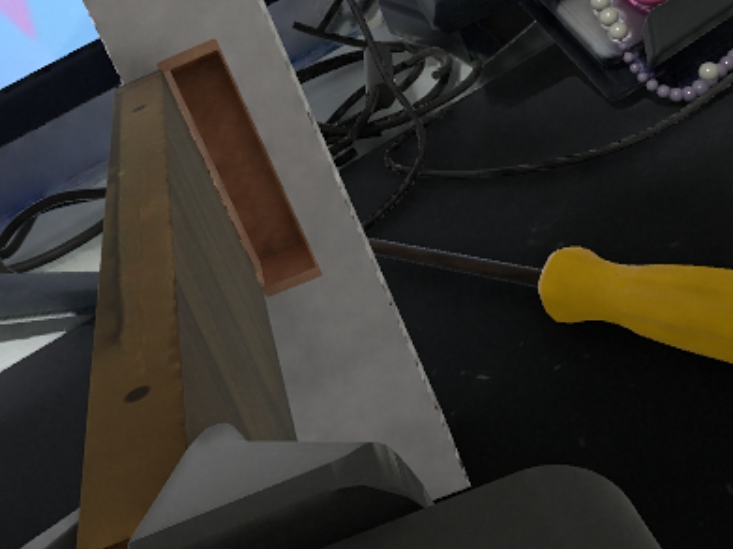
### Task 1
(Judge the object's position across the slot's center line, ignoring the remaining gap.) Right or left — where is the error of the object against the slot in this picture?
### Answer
Left
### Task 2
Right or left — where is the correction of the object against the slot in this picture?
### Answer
Right
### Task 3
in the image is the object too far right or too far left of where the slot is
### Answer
too far left
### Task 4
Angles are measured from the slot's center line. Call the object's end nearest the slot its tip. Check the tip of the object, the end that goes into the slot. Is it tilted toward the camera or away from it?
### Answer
Away from it
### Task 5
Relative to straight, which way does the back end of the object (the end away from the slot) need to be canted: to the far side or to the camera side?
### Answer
Far side
